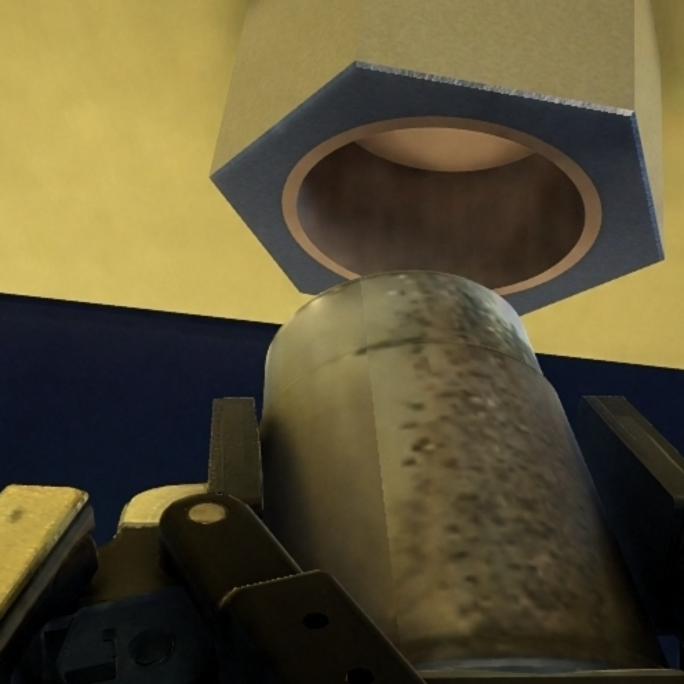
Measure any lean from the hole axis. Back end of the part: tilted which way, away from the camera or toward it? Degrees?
Toward the camera, 12°
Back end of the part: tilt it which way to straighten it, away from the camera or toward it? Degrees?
Away from the camera, 12°
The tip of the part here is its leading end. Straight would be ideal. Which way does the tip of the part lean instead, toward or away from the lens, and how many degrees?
Away from the lens, 12°
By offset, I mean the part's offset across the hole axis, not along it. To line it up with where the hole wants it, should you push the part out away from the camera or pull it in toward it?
Push out
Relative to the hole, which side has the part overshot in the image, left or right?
Left
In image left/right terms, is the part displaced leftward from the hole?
Yes
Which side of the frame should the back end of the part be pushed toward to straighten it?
Left
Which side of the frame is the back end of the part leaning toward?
Right
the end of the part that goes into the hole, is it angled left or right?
left
